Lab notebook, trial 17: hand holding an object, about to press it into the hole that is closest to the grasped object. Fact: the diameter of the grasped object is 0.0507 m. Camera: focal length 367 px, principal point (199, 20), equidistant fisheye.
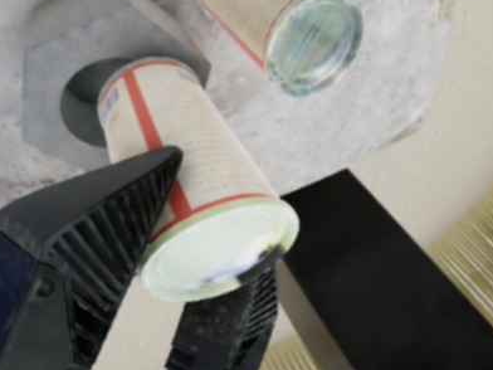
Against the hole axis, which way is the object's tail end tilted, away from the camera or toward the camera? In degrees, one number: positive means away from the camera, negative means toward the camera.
-1
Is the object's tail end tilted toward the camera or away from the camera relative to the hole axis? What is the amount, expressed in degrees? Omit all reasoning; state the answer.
1 degree toward
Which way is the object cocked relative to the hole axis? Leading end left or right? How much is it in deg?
1 degree left
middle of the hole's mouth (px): (115, 106)
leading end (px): (151, 104)
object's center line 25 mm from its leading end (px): (165, 136)
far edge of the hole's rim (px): (128, 145)
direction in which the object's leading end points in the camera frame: [-0.34, -0.35, 0.87]
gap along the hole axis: 4.3 mm
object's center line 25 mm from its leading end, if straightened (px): (164, 138)
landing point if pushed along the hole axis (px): (149, 99)
